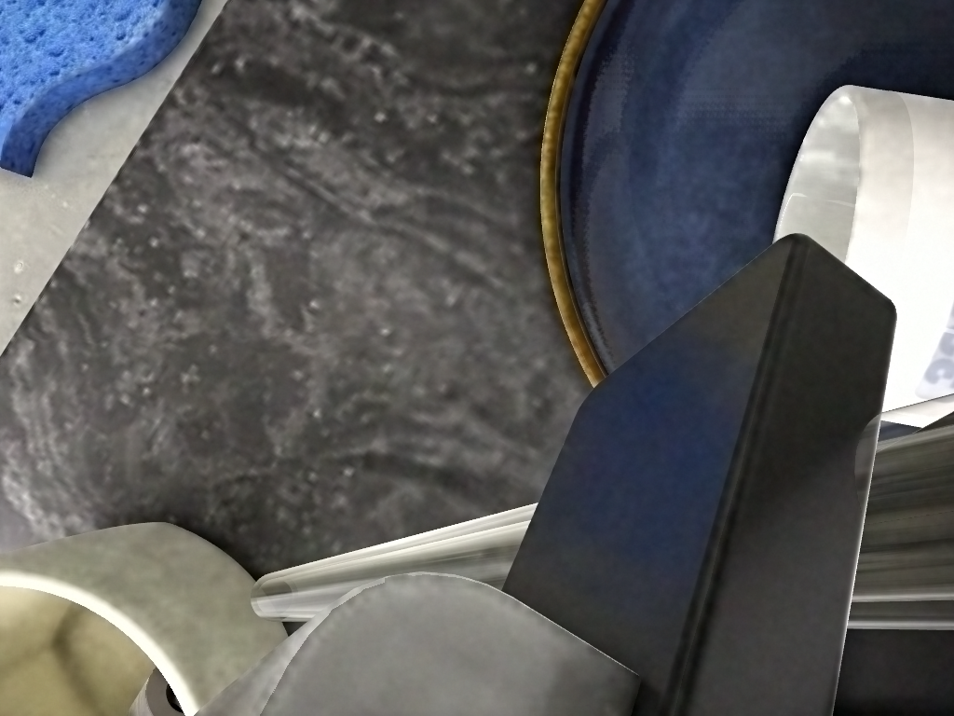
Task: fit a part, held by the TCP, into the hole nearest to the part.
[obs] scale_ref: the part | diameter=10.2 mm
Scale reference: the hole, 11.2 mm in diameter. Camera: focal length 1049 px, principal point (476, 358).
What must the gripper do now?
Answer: Swing the part's rear end 3° to the right and 18° toward the top of the picture, pivoting on its leading end. Move the part 4.5 mm to the left and 2.4 mm toward the bottom of the picture. Then push it straight in.
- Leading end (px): (274, 596)
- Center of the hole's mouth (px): (188, 691)
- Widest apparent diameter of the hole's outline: 45 px
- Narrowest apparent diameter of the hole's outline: 43 px
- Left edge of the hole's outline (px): (166, 688)
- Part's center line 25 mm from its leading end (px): (294, 594)
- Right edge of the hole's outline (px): (209, 693)
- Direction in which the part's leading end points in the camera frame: [-0.33, 0.23, 0.92]
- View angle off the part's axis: 9°
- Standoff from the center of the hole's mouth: 69.5 mm
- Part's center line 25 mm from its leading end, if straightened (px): (307, 554)
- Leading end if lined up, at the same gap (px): (252, 604)
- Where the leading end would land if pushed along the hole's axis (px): (206, 684)
